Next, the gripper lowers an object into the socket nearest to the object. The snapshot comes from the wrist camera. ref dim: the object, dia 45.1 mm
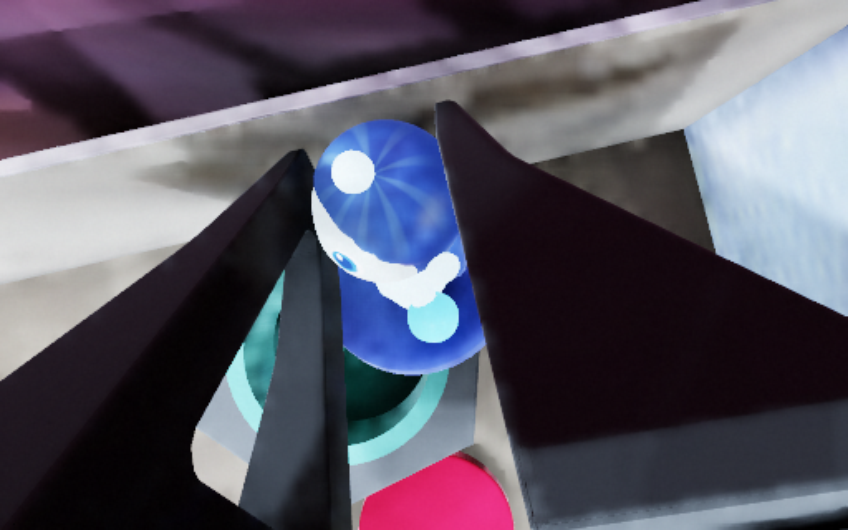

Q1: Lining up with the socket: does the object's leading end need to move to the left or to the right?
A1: Left
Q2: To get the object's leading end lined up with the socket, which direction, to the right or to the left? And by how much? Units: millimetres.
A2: Left, 20 mm
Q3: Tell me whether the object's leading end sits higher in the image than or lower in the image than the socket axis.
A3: Higher
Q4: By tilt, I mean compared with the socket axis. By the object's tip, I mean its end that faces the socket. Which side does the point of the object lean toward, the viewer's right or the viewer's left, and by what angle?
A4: The viewer's right, 10°
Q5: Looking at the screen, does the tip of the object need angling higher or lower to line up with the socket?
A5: Higher
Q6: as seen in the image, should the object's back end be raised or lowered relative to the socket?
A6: it should be lowered.
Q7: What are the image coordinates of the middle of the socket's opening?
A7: (337, 351)
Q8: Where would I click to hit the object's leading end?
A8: (416, 276)
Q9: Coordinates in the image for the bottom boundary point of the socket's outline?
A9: (336, 446)
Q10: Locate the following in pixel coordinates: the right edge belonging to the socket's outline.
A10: (431, 351)
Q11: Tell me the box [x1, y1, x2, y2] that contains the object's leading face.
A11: [323, 188, 515, 374]
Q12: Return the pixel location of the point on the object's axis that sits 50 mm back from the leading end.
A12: (350, 176)
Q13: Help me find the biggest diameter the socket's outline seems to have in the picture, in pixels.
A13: 189 px
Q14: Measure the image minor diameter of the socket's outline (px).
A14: 186 px
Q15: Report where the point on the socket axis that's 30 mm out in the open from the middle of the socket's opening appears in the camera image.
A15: (313, 367)
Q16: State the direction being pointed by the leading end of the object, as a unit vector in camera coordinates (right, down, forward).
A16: [0.18, 0.32, 0.93]
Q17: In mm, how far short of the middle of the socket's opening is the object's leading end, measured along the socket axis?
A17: Can't tell exactly from nearly end-on: roughly 6 to 21 mm. A look from the side would help.
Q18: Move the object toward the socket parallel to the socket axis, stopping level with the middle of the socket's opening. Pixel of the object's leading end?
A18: (417, 277)
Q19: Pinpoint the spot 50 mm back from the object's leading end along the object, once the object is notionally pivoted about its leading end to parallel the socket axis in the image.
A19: (410, 267)
